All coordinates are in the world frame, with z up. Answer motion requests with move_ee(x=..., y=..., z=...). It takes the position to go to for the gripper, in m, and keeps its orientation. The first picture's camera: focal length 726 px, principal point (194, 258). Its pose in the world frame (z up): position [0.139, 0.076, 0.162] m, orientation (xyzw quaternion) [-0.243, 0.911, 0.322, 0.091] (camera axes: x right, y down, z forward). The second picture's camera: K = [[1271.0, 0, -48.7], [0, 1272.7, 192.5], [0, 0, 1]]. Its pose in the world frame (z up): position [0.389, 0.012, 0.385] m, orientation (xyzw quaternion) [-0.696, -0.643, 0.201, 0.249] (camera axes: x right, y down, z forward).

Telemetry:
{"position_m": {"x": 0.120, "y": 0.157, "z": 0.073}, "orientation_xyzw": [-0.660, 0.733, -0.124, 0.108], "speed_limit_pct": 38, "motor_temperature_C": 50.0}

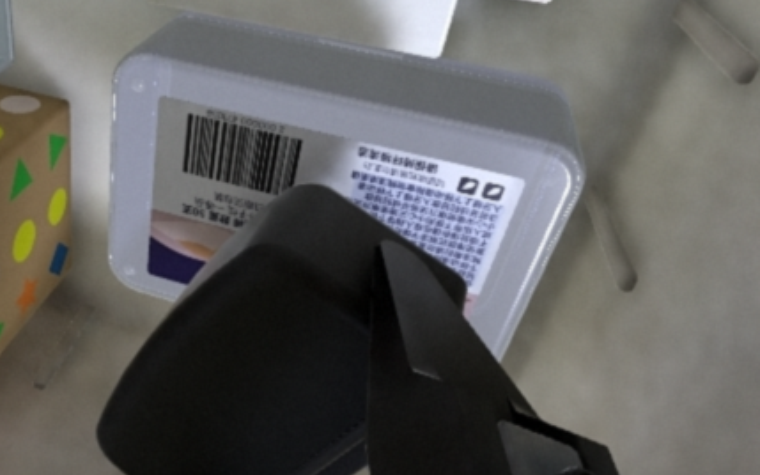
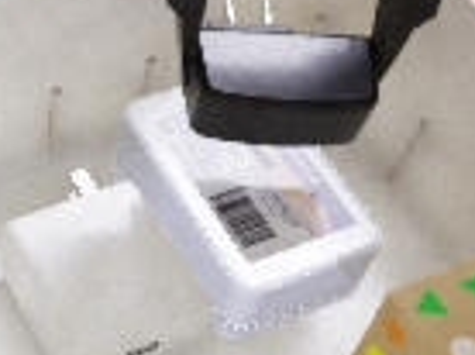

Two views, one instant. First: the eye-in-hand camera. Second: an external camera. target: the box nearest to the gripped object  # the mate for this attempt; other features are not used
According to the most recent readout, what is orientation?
[-0.660, 0.733, -0.124, 0.108]
